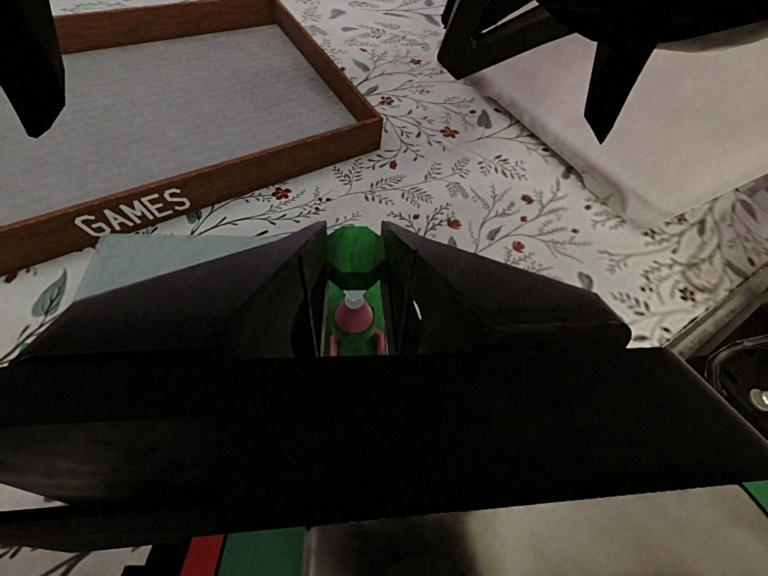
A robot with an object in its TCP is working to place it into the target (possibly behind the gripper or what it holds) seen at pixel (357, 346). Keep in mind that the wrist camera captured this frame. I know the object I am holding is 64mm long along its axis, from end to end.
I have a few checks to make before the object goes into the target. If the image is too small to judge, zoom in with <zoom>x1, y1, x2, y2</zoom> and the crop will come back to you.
<zoom>250, 180, 470, 400</zoom>
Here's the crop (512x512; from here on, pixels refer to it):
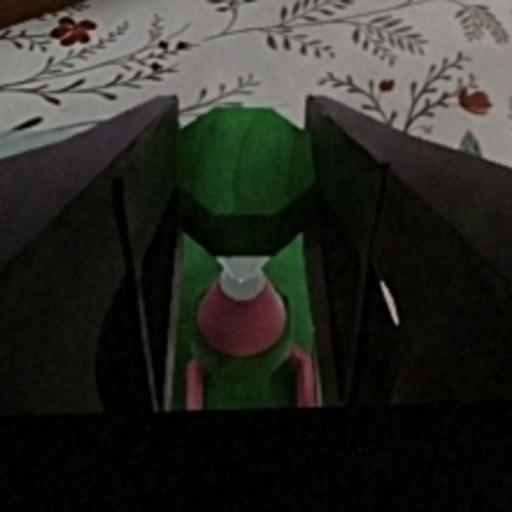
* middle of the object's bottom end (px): (241, 339)
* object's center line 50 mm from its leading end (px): (243, 211)
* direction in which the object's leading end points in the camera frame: [-0.10, 0.55, 0.83]
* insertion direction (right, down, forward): [-0.12, 0.42, 0.90]
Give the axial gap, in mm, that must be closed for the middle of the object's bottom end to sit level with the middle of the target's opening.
Unclear from nearly end-on: probably 11 to 28 mm. A look from the side would help.
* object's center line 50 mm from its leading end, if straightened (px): (247, 249)
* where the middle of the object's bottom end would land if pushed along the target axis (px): (240, 359)
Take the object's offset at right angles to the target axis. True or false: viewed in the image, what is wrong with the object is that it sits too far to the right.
False
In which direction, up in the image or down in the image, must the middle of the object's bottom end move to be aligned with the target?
down
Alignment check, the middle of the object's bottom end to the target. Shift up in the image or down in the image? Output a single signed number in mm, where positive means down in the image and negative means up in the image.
7.0
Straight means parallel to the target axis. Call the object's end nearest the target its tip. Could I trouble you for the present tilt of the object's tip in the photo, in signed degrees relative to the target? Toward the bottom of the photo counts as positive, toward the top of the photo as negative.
+8°
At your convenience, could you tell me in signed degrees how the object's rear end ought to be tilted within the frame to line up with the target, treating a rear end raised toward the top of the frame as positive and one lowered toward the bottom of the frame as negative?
-8°
